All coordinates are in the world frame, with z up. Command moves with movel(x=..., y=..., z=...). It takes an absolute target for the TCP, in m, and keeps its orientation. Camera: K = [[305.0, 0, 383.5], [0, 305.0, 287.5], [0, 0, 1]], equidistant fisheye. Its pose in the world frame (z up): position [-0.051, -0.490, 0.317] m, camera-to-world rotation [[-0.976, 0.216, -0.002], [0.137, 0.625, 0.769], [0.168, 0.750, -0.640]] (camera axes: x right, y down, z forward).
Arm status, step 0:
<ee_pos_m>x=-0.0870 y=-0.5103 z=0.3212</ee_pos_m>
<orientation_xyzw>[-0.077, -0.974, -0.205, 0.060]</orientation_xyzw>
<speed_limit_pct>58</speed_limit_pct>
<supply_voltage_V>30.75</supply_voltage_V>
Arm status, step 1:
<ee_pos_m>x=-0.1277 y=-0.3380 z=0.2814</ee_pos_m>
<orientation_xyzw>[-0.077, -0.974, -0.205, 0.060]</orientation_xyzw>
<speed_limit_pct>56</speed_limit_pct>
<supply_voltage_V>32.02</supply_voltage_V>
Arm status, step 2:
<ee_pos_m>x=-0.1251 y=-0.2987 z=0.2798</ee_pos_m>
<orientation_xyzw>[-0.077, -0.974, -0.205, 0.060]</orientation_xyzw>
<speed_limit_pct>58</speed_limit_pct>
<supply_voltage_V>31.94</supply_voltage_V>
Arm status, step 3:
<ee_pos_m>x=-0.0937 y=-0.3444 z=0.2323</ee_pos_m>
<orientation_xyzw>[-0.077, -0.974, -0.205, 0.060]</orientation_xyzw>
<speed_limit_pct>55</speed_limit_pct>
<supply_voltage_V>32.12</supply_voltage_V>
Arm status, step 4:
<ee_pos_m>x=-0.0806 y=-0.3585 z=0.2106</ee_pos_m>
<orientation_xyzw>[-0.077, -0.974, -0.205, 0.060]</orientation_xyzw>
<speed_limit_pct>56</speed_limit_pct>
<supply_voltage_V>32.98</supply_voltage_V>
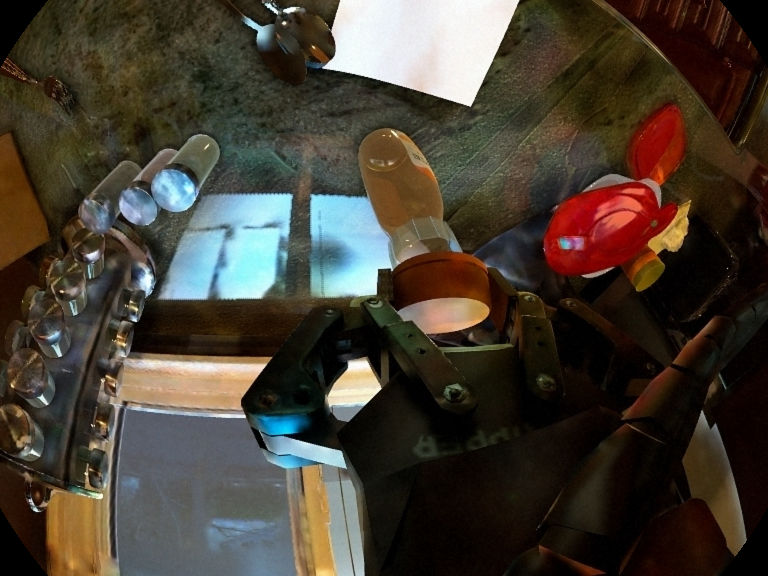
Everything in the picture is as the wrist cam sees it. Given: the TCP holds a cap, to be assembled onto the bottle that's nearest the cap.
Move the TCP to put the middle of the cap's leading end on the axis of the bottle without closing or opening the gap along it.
movel(x=-0.0827, y=-0.3383, z=0.2106)
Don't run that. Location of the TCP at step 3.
x=-0.0937 y=-0.3444 z=0.2323
